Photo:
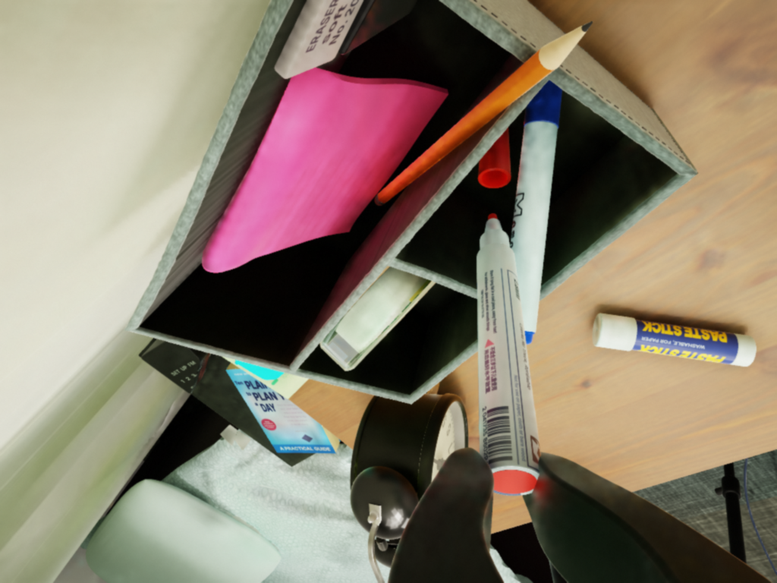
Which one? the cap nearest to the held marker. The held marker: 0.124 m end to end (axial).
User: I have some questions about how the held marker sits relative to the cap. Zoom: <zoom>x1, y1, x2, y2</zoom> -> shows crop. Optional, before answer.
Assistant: <zoom>440, 110, 600, 270</zoom>
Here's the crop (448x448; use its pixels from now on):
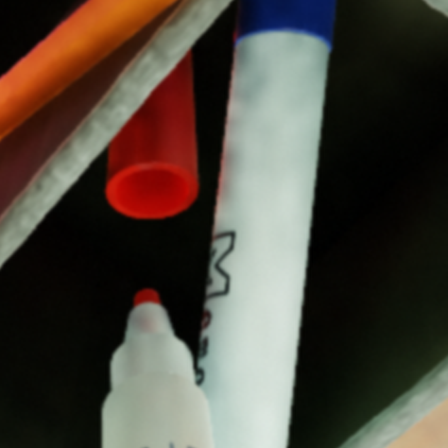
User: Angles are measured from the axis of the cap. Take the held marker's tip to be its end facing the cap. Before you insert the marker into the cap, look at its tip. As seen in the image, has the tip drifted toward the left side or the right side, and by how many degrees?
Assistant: The left side, 2.9 degrees
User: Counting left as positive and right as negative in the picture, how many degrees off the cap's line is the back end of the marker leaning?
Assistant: -2.9°
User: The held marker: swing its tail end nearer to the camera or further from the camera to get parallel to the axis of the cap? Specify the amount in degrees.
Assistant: 21.8 deg further
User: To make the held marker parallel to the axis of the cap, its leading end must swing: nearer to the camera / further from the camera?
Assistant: Nearer
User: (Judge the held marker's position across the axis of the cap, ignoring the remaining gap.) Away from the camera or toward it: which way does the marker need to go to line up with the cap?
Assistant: away
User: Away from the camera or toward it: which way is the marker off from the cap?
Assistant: toward
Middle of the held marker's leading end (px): (146, 296)
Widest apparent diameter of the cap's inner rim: 74 px
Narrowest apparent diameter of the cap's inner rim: 45 px
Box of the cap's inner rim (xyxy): [114, 168, 188, 214]
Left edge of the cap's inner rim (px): (114, 193)
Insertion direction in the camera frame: [0.10, -0.91, 0.41]
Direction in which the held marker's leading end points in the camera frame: [0.11, -0.68, 0.72]
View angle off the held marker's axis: 34.8 deg
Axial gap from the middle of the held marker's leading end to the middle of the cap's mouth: 23.0 mm
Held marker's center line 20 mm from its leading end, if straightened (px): (144, 406)
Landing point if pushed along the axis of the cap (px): (148, 179)
